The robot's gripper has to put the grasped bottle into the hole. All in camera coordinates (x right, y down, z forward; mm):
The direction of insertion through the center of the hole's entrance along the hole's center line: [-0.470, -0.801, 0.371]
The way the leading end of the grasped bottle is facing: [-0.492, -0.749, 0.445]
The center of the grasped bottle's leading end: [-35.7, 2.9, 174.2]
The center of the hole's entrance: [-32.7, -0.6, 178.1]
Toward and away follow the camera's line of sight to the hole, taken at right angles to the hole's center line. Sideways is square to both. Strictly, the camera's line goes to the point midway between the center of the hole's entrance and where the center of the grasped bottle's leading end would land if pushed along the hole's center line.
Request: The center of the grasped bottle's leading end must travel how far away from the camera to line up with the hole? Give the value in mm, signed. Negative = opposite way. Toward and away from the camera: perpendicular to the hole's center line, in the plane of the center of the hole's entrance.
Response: 2.2

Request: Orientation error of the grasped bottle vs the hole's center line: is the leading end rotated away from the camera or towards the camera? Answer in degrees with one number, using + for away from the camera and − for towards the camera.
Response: 5

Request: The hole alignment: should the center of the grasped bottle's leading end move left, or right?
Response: right

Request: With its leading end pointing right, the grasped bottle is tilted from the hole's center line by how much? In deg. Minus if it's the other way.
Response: -2
